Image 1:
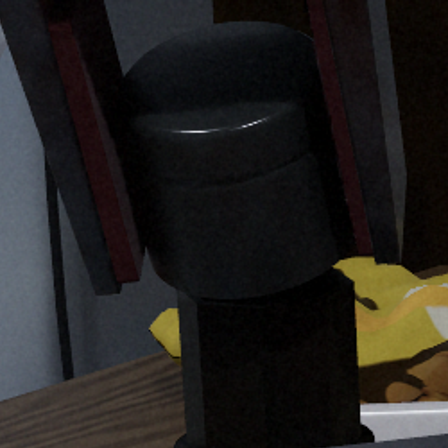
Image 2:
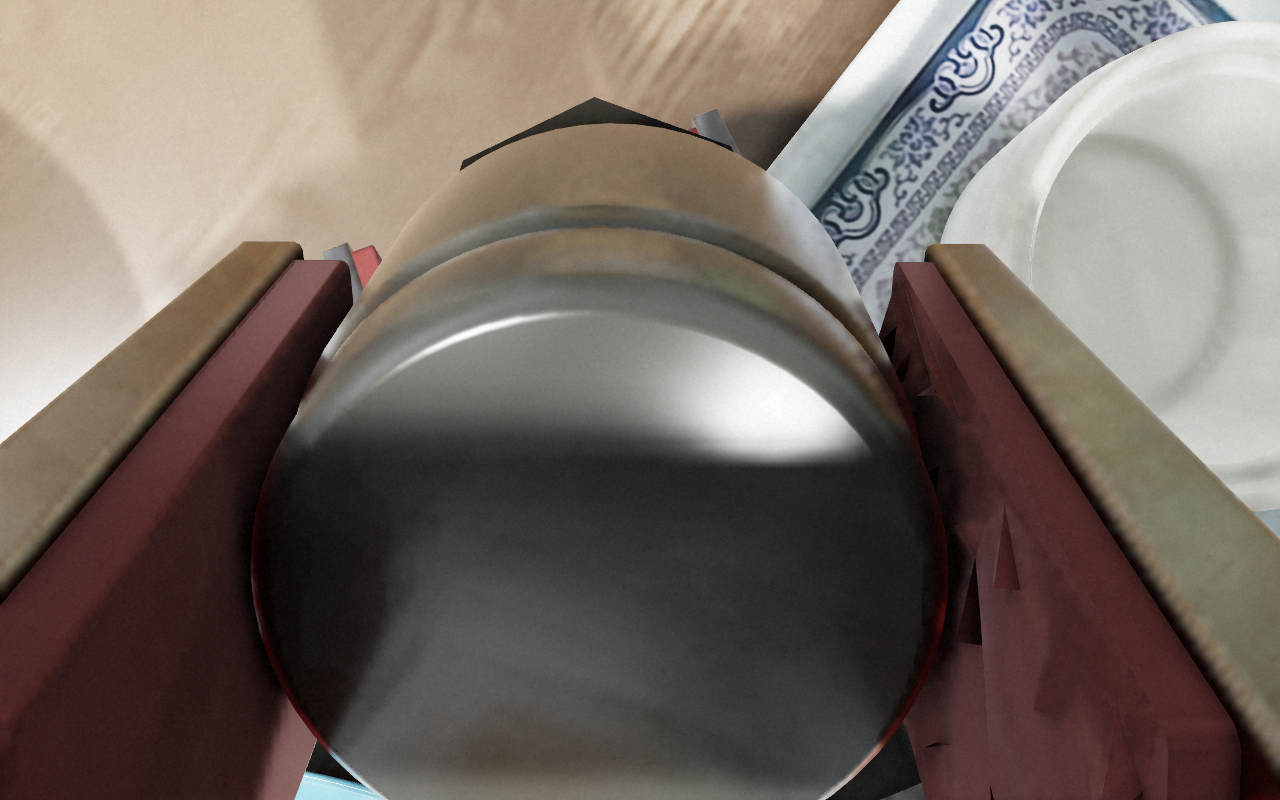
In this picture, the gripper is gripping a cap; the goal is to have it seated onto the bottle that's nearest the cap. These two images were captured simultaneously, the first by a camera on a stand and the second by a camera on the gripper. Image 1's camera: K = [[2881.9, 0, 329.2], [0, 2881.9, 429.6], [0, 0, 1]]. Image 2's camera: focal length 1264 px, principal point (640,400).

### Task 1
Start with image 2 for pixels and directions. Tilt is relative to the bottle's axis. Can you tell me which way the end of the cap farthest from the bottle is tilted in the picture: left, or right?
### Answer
Left
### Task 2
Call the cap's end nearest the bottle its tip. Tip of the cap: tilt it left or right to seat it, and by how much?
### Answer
Left by 5°
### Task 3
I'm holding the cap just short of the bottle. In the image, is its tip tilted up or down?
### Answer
Up
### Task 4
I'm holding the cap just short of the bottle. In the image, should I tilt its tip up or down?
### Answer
Down
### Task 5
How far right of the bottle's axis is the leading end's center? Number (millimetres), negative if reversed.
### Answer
-0.1
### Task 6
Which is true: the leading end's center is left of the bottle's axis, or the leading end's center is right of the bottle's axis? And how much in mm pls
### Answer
0.1 mm left
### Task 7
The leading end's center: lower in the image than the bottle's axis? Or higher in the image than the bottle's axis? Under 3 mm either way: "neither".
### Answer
lower
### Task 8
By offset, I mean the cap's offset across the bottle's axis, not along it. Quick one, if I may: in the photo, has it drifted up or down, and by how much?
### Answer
Down, 5.8 mm
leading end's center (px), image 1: (255,234)
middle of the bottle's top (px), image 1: (265,283)
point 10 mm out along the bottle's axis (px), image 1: (261,217)
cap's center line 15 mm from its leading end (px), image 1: (235,146)
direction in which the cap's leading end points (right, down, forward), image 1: [0.17, 0.78, 0.61]
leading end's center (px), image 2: (615,375)
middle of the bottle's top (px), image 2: (607,286)
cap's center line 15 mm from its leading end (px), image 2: (607,488)
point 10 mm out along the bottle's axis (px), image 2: (617,280)
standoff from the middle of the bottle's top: 8.9 mm
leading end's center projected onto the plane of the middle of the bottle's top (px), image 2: (606,371)
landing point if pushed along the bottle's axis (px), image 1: (259,294)
